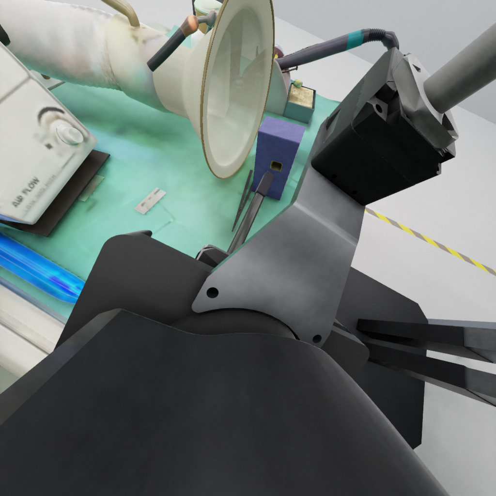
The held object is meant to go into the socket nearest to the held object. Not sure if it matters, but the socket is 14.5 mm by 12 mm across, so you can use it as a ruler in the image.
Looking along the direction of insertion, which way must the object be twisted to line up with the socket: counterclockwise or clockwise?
counterclockwise
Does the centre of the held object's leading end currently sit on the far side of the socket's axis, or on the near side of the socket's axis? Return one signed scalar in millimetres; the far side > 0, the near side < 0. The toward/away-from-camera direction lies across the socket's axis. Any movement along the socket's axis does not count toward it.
-3.8
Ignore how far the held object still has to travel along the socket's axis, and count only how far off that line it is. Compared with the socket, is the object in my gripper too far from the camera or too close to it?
It's too close to the camera.
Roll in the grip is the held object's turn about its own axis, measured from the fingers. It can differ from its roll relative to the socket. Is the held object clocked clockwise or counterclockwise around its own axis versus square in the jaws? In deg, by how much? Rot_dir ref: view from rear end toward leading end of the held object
Unclear from this view: probably between 29° clockwise and 1° counterclockwise. A closer look or another angle would help.
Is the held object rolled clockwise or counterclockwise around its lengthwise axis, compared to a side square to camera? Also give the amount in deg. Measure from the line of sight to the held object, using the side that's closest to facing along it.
Can't tell exactly from this view: somewhere between 34° clockwise and 3° clockwise. A closer look or another angle would help.
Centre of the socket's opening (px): (276, 166)
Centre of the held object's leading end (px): (269, 174)
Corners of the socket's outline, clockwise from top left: (272, 160), (282, 163), (280, 171), (270, 168)
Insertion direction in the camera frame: [0.35, -0.86, 0.37]
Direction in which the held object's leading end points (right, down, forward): [0.37, -0.85, 0.38]
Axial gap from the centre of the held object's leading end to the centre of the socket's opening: 24.3 mm
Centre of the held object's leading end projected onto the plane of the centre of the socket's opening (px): (274, 162)
